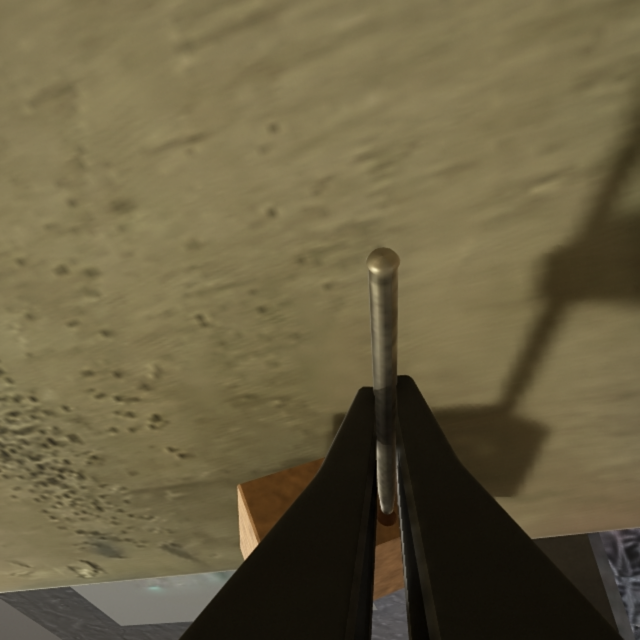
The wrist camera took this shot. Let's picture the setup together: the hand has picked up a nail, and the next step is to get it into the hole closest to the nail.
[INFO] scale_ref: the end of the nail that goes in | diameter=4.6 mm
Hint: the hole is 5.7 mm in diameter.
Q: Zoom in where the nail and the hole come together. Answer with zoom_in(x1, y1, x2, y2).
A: zoom_in(330, 430, 460, 560)
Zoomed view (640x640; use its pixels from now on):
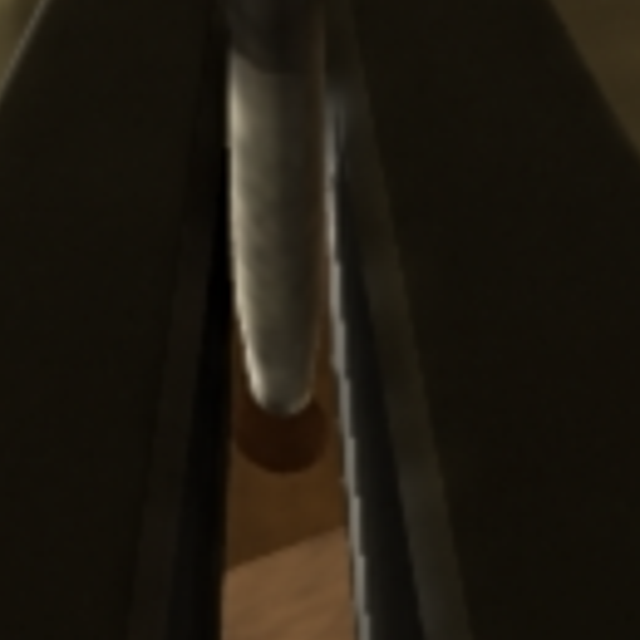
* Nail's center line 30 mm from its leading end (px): (277, 138)
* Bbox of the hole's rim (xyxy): [229, 381, 329, 474]
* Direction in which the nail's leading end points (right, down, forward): [0.10, 0.65, 0.75]
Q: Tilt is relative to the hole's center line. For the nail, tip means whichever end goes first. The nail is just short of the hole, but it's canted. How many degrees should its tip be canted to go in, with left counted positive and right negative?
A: +6.2°
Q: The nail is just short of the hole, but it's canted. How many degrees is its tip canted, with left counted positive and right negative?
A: -6.2°
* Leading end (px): (282, 388)
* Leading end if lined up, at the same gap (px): (289, 390)
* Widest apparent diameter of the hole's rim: 103 px
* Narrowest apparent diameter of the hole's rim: 88 px
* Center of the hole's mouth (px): (279, 427)
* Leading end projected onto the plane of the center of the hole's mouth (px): (272, 425)
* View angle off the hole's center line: 31.7 degrees
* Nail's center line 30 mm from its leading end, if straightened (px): (369, 58)
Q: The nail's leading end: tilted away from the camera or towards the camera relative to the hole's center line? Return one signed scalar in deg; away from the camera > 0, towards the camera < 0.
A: +11.0
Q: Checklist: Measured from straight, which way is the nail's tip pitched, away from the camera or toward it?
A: The tip is pitched 11.0° away from the camera.
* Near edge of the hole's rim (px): (267, 471)
